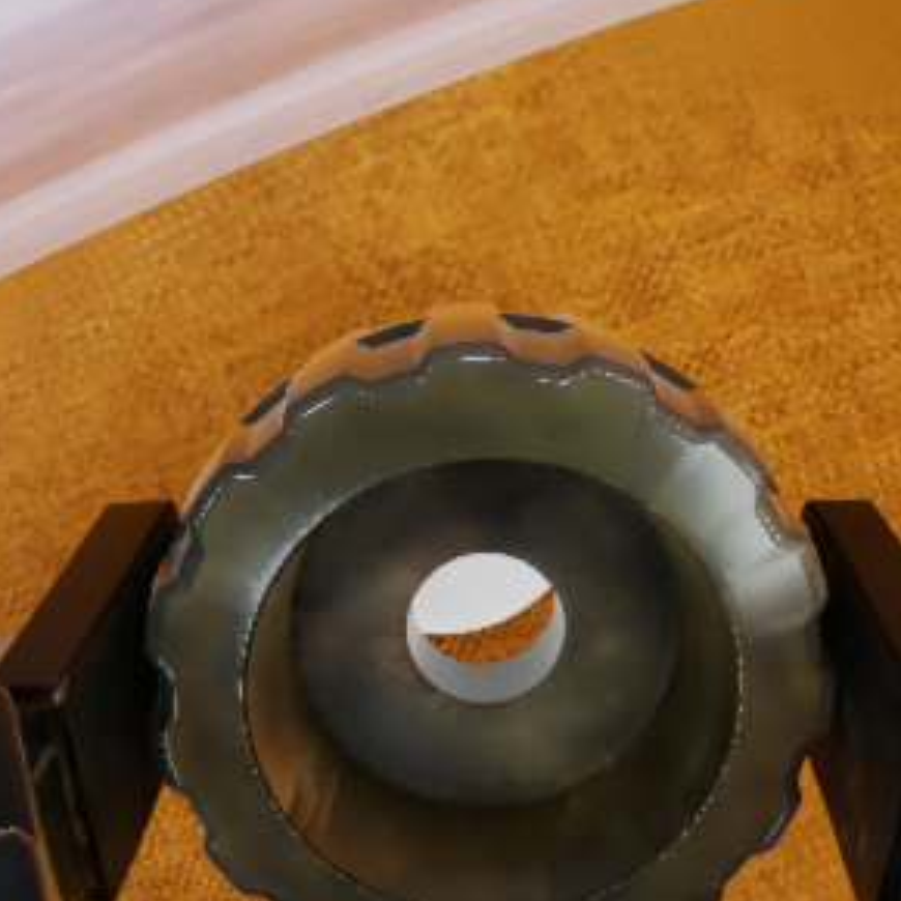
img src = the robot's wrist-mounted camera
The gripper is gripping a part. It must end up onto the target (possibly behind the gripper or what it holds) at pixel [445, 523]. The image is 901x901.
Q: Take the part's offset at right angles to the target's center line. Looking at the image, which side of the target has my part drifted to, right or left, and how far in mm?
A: Right, 2.7 mm

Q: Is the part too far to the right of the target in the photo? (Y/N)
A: Y

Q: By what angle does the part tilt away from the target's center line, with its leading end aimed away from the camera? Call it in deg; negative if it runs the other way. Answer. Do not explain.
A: +3

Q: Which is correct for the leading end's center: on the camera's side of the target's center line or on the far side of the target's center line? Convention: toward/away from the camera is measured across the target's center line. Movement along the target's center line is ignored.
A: Far side

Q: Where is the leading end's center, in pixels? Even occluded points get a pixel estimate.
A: (482, 594)

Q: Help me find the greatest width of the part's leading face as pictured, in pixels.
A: 569

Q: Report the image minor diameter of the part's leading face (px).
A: 545

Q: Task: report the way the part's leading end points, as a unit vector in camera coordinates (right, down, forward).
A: [-0.05, -0.26, 0.96]

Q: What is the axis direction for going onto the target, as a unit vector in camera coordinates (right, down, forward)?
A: [-0.08, -0.31, 0.95]

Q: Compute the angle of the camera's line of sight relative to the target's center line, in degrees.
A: 16

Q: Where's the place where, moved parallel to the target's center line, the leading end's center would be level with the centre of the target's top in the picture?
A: (480, 585)

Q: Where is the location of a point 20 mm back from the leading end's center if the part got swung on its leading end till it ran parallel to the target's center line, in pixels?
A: (496, 668)
